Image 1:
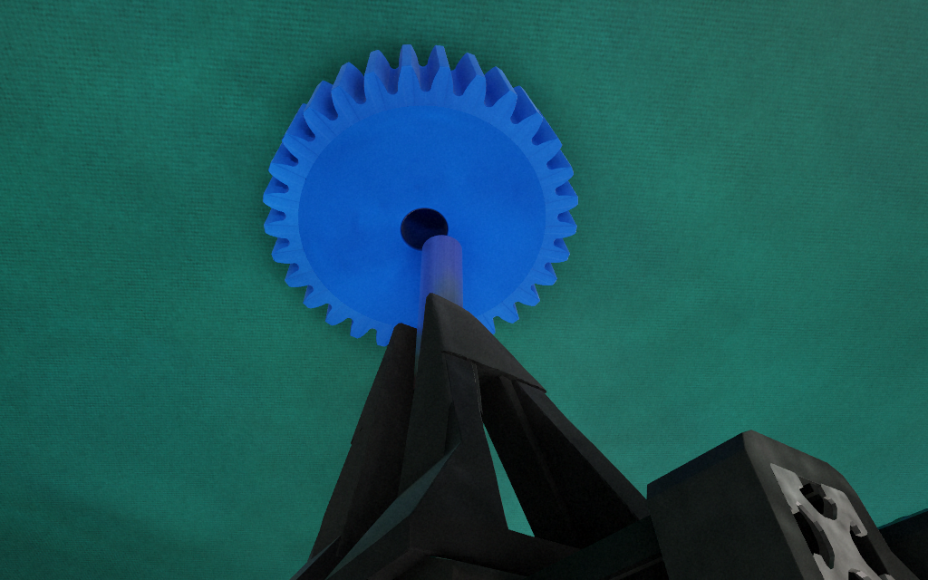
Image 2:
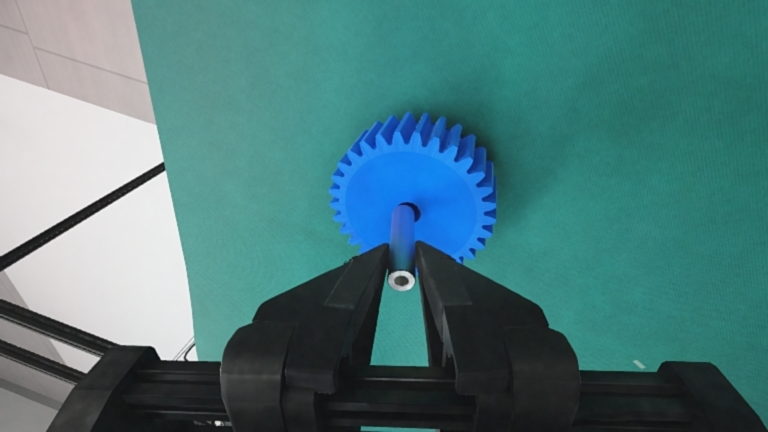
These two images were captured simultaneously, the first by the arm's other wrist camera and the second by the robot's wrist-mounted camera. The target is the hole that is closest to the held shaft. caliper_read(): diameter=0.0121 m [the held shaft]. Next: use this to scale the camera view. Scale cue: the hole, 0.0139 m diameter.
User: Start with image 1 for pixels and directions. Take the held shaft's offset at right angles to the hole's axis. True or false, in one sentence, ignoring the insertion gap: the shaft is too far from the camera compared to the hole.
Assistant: True, it is too far from the camera.
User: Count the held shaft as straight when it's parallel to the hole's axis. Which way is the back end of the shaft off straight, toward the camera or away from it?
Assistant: Away from the camera, by 10°.
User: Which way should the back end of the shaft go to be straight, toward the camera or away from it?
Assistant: Toward the camera, by 10°.
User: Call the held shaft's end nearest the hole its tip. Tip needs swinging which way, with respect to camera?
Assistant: Away from the camera.
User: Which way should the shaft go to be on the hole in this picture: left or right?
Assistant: left
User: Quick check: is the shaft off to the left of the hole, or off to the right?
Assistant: It's off to the right.
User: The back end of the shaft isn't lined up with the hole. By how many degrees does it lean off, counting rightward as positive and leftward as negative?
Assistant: -4°
